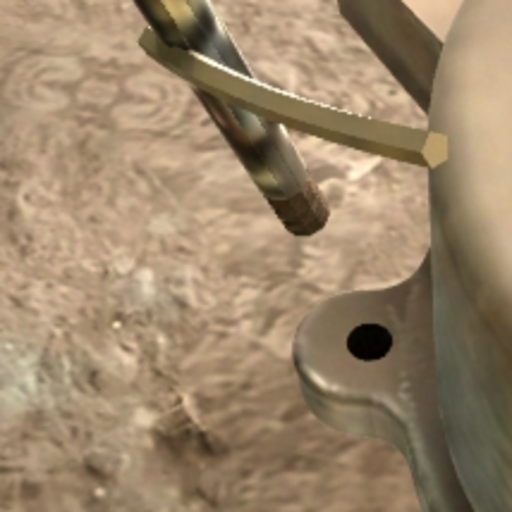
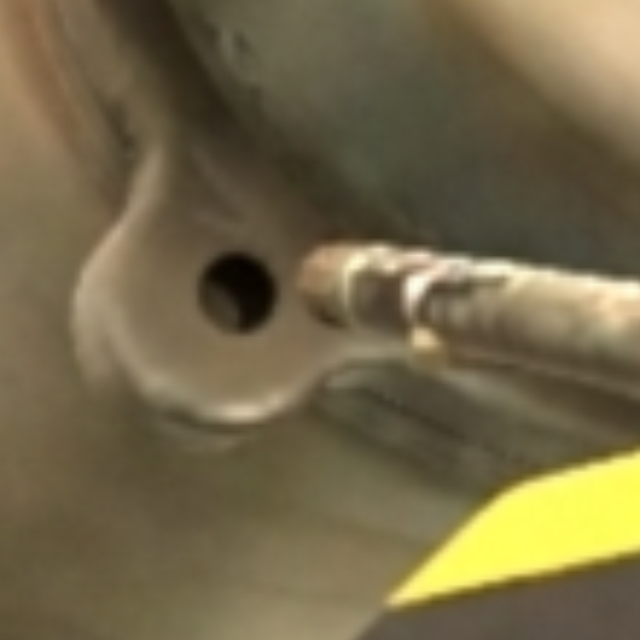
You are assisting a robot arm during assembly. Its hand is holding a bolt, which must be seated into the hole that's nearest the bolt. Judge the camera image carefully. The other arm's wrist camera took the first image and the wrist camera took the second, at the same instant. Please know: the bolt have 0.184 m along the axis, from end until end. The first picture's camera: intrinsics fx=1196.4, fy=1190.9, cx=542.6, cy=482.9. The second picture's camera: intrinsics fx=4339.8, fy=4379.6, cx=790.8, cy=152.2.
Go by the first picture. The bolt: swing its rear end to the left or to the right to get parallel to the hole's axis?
Right
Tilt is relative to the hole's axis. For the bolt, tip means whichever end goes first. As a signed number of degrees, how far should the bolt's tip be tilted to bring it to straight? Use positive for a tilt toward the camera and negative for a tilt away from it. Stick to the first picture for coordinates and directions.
+6°
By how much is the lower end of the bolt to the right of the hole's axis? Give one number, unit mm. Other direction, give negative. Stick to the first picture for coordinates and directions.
-4
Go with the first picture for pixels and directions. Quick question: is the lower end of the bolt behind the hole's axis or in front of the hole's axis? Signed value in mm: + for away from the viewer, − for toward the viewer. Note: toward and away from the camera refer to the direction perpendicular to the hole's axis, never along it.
-1
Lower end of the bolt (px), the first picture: x=307, y=217
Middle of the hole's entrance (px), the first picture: x=369, y=342
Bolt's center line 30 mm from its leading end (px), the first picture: x=190, y=28
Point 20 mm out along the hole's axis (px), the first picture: x=354, y=243
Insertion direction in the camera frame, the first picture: [-0.04, 0.46, 0.89]
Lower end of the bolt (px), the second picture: x=335, y=284
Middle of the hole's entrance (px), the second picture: x=237, y=293
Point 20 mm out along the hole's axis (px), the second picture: x=319, y=237
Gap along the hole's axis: 27 mm
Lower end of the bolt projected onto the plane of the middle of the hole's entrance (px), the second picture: x=223, y=358
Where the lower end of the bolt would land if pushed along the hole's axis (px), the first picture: x=336, y=356
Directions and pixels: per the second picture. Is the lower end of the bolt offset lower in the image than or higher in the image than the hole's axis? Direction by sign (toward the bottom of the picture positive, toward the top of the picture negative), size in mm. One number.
5
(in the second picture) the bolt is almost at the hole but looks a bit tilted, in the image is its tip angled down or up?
its tip is angled up.
